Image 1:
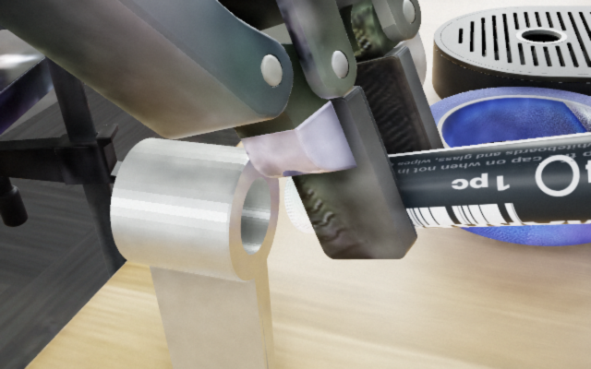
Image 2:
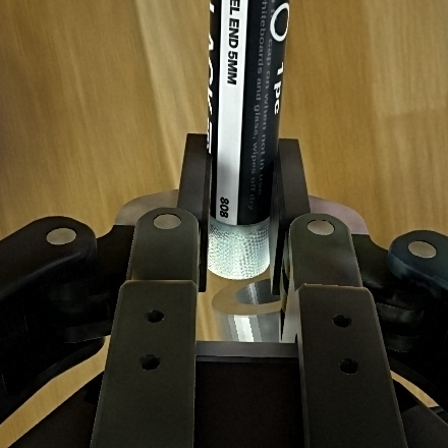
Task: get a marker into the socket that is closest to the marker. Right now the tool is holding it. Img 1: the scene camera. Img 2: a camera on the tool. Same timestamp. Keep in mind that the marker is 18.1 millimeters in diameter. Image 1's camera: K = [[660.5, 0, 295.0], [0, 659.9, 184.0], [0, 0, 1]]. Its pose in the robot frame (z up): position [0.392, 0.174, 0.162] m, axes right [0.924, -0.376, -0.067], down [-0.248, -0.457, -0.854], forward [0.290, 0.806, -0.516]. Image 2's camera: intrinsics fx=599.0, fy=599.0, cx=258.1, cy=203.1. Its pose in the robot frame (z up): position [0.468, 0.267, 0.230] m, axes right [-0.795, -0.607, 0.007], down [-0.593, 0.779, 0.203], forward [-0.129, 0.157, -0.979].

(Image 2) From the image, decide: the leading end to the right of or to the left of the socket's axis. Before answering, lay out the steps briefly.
Leading end at (236,259), socket at (269,290)
Gap along the axis ≈ 11.6 mm
Pushed straight in, it lands at (245,298)
Its miss has a component of 25.1 px to the left
Scale that way ≈ 3.56 px/mm
Offset = 25.1 / 3.56 = 7.1 mm
So: left

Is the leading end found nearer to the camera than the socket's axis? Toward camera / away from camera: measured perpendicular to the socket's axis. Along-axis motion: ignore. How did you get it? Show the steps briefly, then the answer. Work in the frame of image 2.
Image 2: leading end at (236,259), socket at (269,290)
Image 1: leading end at (307,197), socket at (256,215)
Let g be the gap along the axis, d the offset away from image 2's camera, and s the offset to the right in image 2
s ≈ -7.0 mm
In image 2 it looks 10.0 mm out along the axis: 0.94 g + 0.34 d + 0.01 s = 10.0
In image 1 it looks -6.4 mm across the axis (down is positive): 0.76 d + 0.64 s = -6.4
Solving: g = 11.6 mm, d = -2.5 mm
So: yes

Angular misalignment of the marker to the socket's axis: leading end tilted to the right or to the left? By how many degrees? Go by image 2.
left, 13°

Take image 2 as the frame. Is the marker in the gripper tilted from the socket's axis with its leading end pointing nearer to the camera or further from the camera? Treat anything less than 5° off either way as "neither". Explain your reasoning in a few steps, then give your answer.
If it were straight, the marker would be seen about 74° from end-on
It's seen about 53° from end-on
Its back end leans 74 - 53 = 21° nearer to the camera, so its leading end points further from the camera
So: further
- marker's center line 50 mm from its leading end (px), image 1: (492,184)
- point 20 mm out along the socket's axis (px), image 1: (331,226)
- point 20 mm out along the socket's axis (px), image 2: (255,222)
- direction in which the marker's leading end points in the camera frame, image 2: [-0.06, 0.85, 0.53]
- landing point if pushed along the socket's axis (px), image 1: (265,192)

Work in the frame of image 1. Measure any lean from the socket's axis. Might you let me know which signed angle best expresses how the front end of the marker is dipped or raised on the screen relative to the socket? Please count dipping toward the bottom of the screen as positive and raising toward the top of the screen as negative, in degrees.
+8°

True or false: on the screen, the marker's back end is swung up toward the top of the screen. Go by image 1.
True
